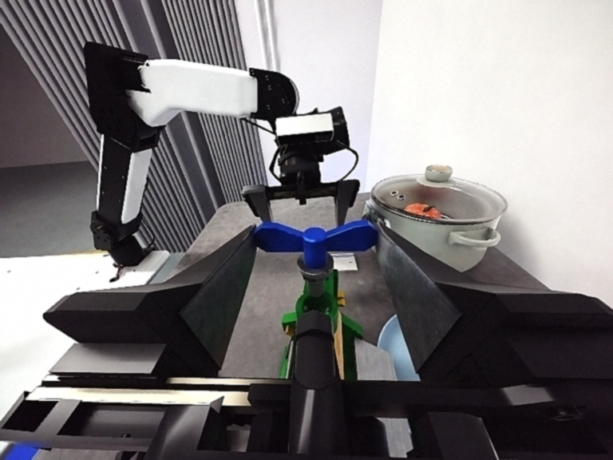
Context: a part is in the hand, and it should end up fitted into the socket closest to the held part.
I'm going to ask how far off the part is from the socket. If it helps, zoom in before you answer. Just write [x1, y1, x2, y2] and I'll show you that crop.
[270, 250, 370, 350]
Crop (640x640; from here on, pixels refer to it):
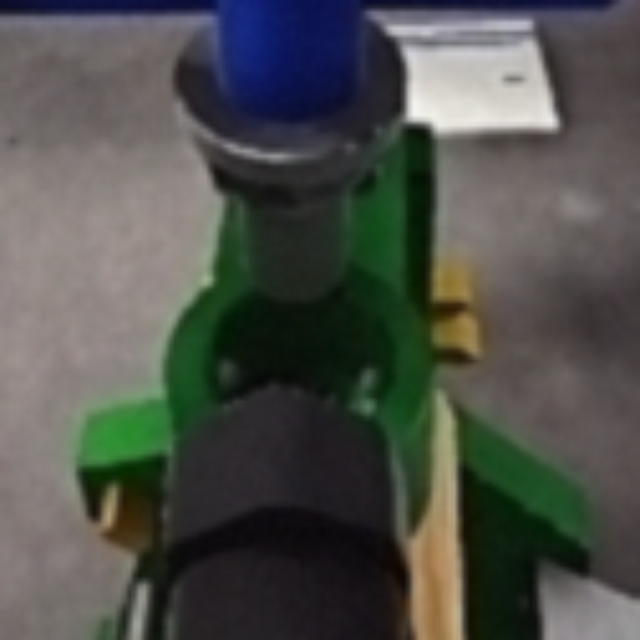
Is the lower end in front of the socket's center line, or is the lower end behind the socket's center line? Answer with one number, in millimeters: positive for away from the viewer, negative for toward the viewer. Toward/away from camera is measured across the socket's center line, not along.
10.0
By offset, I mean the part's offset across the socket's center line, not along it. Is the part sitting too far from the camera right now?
Yes
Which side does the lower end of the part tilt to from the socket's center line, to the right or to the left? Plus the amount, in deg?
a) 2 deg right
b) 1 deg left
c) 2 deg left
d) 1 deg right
c
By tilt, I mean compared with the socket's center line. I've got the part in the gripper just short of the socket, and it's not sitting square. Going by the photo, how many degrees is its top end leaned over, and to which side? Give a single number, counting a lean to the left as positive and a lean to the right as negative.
-2°
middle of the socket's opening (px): (297, 358)
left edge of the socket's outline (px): (206, 363)
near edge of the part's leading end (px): (298, 311)
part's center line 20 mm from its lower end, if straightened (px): (287, 141)
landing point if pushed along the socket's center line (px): (296, 283)
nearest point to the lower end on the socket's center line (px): (296, 341)
